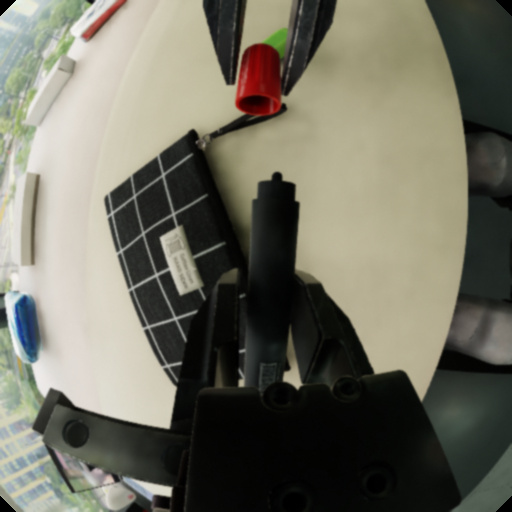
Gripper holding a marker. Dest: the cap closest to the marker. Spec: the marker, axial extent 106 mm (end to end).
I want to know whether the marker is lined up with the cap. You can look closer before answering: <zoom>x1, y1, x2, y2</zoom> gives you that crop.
<zoom>160, 40, 450, 330</zoom>
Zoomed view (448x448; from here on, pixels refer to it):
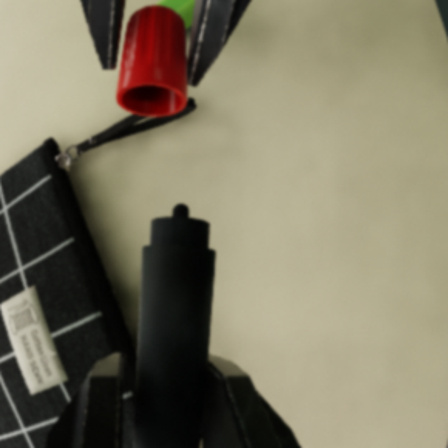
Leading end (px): (181,203)
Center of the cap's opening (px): (151,100)
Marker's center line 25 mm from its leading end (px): (176,299)
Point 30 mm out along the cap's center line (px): (145,201)
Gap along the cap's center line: 29.6 mm
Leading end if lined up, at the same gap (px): (145,199)
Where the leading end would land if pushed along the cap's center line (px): (184,106)

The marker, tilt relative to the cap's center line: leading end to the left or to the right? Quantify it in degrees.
0.1 degrees right

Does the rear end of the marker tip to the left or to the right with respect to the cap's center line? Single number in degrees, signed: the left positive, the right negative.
0.1

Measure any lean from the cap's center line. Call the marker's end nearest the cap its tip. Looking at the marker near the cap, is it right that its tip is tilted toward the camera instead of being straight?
Yes
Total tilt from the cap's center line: 1.7 degrees
